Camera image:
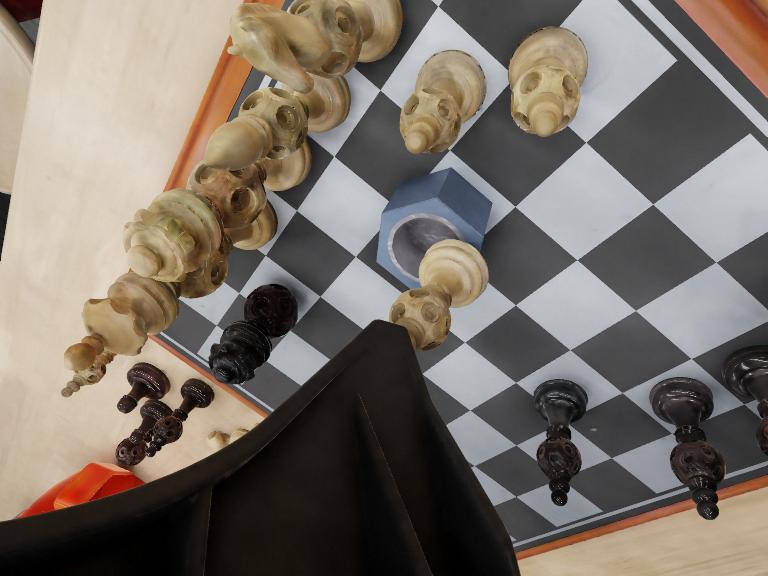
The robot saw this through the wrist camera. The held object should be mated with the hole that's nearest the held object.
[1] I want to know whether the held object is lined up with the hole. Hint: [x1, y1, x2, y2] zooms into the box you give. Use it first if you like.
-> [330, 160, 570, 400]
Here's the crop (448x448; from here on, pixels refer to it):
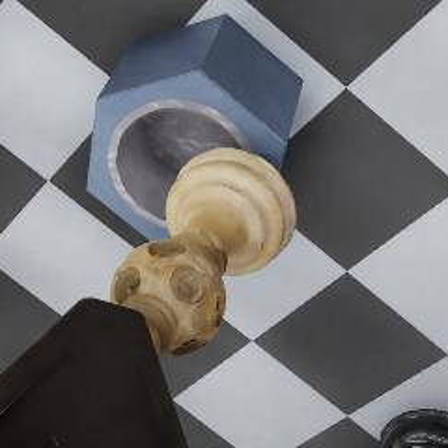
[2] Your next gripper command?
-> Tilt the held object's tail end 11° right and 5° away from the camera, pivoting on its leading end. Shift the held object 14.3 mm left. Then slide it straight in.
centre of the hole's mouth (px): (180, 169)
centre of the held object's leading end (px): (234, 207)
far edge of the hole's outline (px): (163, 221)
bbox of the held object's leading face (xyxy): [174, 146, 297, 263]
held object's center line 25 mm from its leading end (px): (195, 256)
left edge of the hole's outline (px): (117, 146)
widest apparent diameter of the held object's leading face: 130 px
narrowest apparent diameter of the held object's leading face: 111 px
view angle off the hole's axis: 33°
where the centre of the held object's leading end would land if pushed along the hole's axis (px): (239, 191)
